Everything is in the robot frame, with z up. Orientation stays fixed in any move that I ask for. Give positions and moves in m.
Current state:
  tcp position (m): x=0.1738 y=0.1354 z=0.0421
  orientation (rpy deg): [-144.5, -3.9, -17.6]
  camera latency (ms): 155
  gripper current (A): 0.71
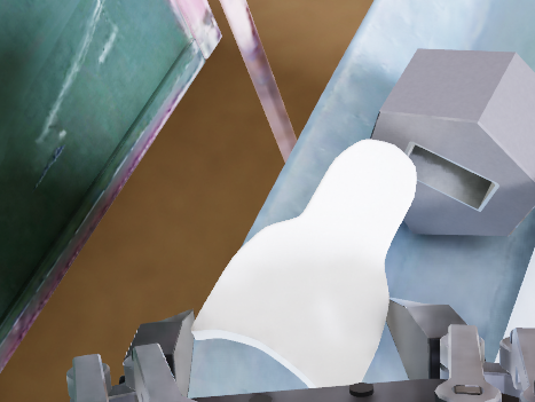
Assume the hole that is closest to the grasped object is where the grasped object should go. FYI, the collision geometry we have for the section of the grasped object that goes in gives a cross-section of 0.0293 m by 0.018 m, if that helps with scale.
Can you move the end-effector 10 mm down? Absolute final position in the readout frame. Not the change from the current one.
x=0.1738 y=0.1354 z=0.0321
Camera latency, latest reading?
155 ms
